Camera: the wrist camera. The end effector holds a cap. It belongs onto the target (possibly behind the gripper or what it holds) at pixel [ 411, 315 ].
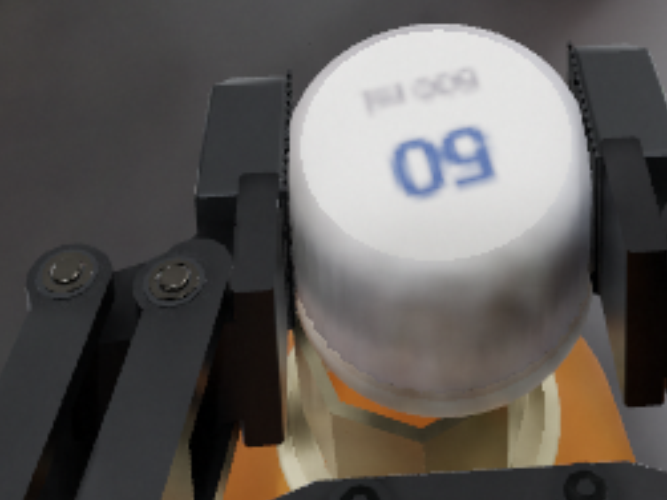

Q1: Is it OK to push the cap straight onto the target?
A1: No. Swing the cap's upper end 4° to the near side, pivoting on its lower end. Move the cap 3.6 mm left. Then slide it straight on.
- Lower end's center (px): [442, 268]
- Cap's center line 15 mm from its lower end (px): [437, 174]
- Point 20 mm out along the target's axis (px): [405, 206]
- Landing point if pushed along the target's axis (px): [444, 311]
